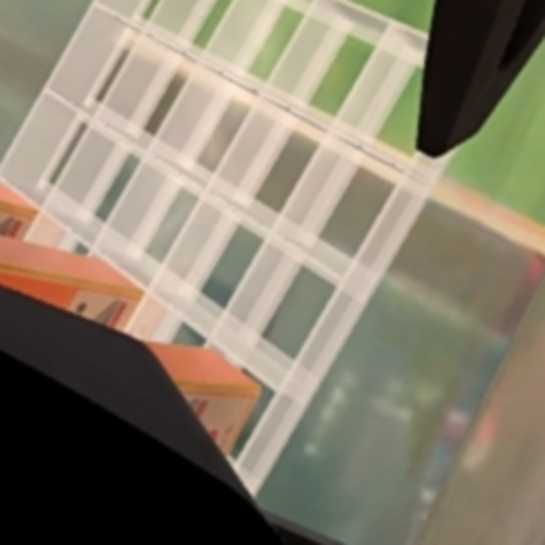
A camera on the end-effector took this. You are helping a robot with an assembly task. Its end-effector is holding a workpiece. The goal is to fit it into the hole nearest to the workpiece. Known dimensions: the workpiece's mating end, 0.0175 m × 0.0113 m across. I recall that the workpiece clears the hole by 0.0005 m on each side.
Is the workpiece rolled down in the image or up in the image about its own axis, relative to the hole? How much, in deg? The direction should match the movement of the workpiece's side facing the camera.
Up, 2 deg
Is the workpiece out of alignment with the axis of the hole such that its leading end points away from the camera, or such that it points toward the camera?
Toward
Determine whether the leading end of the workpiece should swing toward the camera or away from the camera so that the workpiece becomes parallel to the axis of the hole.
Away
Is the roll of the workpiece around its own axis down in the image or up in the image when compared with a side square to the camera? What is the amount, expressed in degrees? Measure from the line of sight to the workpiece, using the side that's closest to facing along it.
Down, 33 deg
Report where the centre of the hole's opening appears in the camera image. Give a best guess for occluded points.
(212, 417)
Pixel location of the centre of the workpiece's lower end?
(211, 416)
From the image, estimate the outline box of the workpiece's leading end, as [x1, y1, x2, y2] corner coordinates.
[161, 346, 265, 489]
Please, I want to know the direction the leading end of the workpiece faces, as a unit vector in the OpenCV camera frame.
[0.61, 0.27, 0.74]
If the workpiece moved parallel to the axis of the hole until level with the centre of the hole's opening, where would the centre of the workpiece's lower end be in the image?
(214, 416)
